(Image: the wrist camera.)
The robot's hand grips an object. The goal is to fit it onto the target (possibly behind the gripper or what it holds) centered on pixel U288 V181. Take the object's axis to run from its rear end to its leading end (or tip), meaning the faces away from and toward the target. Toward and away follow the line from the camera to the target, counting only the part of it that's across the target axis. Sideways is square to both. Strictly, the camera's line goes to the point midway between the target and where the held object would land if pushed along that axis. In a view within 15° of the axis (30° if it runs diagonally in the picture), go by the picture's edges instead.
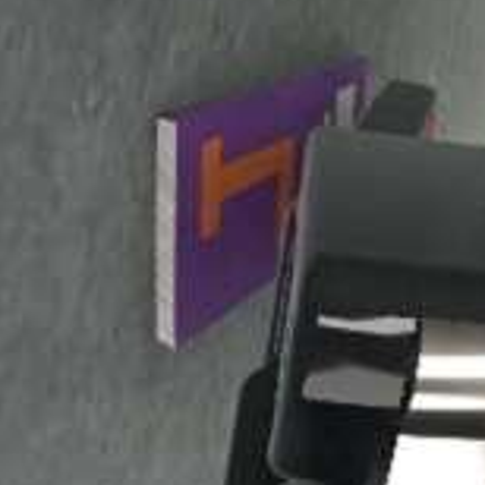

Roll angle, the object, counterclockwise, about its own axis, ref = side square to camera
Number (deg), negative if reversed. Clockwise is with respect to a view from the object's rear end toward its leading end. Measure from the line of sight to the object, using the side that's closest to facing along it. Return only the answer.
+27

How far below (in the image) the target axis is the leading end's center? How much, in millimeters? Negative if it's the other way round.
+8

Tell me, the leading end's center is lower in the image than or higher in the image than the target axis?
lower

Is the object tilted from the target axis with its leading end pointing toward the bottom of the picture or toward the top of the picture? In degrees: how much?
up, 1°

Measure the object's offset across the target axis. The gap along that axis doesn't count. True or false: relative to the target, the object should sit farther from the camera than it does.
True

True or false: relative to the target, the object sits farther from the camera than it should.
False

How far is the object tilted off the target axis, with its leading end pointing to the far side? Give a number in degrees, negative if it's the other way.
-13
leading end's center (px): [331, 220]
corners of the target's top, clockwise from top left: [178, 117], [369, 56], [356, 218], [176, 351]
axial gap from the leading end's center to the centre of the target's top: 19 mm
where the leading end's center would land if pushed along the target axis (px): [273, 206]
